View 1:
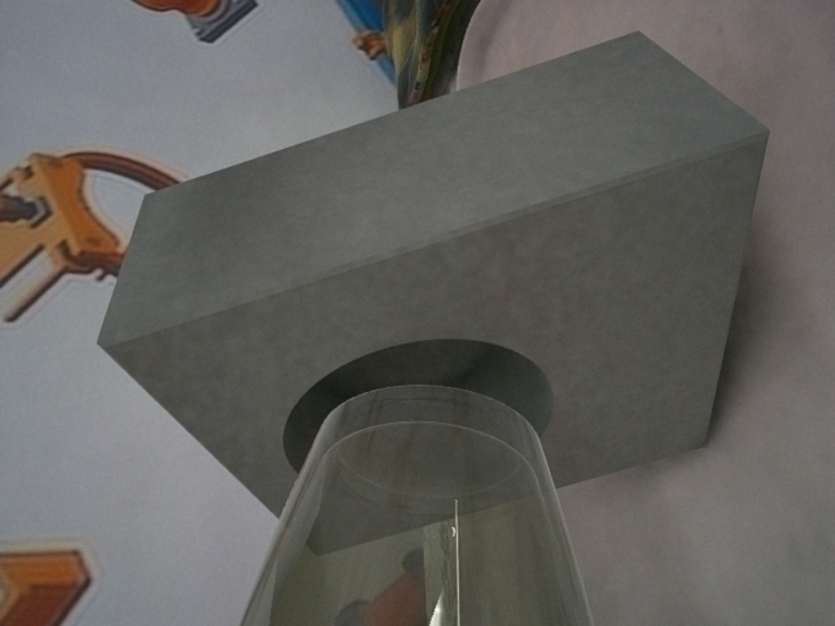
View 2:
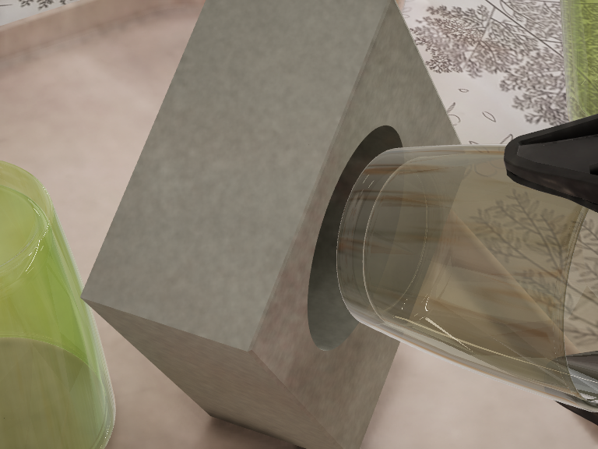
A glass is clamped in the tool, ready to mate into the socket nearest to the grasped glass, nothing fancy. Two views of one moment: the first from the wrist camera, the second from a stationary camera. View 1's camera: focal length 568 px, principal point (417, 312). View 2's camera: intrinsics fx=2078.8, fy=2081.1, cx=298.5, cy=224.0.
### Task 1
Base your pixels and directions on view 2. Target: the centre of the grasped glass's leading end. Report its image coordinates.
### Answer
(383, 236)
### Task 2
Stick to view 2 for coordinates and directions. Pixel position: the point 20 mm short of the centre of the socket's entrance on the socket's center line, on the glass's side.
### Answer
(418, 256)
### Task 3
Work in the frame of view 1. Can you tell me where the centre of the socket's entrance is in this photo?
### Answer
(422, 433)
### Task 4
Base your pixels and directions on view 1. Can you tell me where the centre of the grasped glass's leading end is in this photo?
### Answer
(429, 448)
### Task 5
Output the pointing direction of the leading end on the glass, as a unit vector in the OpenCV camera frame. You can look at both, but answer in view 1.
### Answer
[0.07, -0.72, 0.69]
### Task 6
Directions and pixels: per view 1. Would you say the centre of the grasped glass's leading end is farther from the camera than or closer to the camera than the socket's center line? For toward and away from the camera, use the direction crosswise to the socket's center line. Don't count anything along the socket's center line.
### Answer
closer
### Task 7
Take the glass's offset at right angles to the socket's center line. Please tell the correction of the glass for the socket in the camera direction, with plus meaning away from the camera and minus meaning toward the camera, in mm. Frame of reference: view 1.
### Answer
+3.4 mm
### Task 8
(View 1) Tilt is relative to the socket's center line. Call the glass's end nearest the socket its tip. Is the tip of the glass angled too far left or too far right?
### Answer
Too far right
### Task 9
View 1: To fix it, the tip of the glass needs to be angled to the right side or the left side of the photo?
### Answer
It needs to be angled to the left side.
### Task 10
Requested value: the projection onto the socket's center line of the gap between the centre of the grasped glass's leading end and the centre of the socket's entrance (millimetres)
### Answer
7.0 mm
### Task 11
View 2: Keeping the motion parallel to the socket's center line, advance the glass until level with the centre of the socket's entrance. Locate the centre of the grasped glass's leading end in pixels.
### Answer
(362, 230)
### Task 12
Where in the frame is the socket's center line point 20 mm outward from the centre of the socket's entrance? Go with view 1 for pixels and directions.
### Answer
(436, 504)
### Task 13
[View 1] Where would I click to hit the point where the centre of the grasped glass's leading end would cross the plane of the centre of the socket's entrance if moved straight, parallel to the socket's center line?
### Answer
(424, 425)
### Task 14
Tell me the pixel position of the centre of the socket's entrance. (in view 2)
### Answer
(357, 238)
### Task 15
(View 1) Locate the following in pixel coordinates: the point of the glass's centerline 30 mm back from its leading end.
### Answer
(420, 573)
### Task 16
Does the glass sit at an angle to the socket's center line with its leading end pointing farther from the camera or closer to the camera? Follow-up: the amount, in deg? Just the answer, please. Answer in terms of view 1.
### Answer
0°
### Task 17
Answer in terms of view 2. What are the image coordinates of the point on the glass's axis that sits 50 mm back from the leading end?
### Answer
(531, 263)
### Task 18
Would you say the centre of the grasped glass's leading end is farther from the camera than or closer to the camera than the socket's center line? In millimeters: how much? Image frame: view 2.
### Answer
farther, 2.2 mm
